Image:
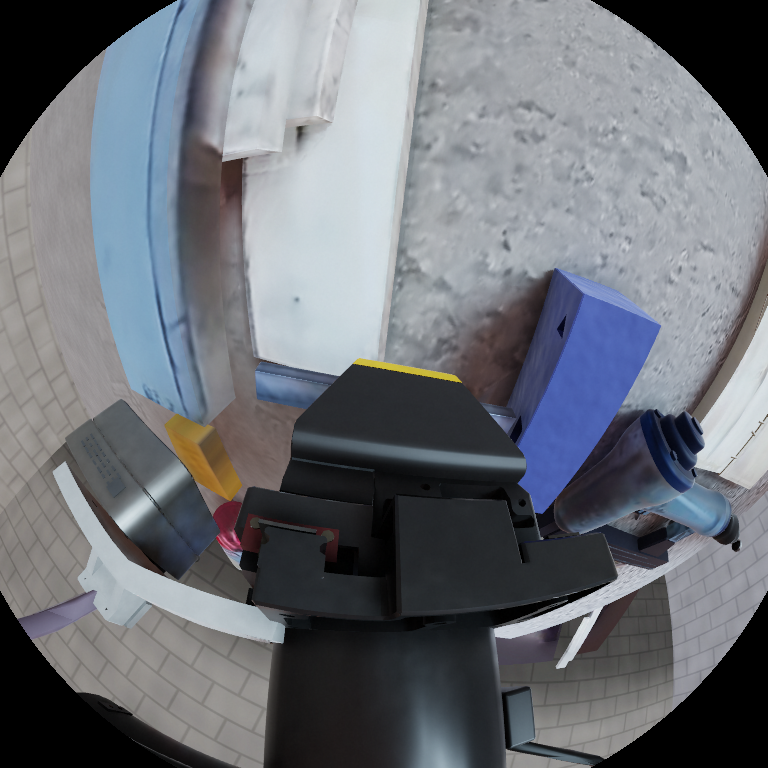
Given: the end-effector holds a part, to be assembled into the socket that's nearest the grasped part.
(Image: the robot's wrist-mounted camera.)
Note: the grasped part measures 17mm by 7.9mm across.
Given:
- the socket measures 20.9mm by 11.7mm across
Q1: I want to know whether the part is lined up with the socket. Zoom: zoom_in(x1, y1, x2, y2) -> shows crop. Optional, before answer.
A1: zoom_in(460, 380, 560, 480)
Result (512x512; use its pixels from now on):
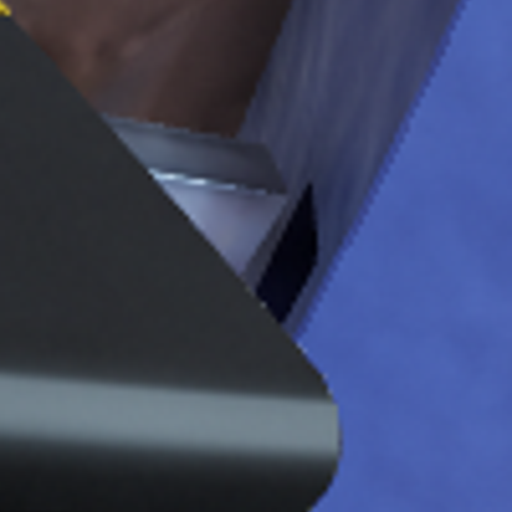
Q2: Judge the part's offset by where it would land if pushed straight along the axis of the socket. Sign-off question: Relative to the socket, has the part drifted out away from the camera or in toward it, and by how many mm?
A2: Out away from the camera, 3.9 mm
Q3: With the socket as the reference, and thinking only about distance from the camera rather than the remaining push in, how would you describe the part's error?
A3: Further from the camera than the target
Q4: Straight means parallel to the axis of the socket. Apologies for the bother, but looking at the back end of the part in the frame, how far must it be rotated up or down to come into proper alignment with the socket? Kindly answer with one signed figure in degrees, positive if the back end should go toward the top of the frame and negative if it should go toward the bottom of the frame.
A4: +5°
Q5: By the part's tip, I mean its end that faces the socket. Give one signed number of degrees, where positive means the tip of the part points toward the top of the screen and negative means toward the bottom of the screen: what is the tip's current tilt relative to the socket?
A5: 5
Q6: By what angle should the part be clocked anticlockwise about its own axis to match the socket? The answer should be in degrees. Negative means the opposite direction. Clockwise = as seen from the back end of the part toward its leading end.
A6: 0
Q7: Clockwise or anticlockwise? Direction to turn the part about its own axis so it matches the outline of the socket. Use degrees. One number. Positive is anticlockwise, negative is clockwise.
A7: 0
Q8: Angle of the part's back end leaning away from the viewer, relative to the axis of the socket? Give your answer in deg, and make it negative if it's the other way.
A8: -17
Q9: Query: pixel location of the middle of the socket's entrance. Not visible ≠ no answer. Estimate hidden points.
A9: (275,294)
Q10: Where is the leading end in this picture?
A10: (243,231)
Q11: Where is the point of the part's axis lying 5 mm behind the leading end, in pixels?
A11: (201,224)
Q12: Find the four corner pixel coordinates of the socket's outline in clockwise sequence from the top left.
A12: (311,175), (319,256), (238,409), (237,326)
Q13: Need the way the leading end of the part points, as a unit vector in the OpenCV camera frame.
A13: [0.98, 0.18, 0.11]
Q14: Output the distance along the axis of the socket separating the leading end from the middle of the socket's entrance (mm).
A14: 3.8
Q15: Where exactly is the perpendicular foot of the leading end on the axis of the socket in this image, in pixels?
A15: (239,285)
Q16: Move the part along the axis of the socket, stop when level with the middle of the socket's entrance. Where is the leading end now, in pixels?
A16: (278,240)
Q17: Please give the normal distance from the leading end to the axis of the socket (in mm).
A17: 6.5
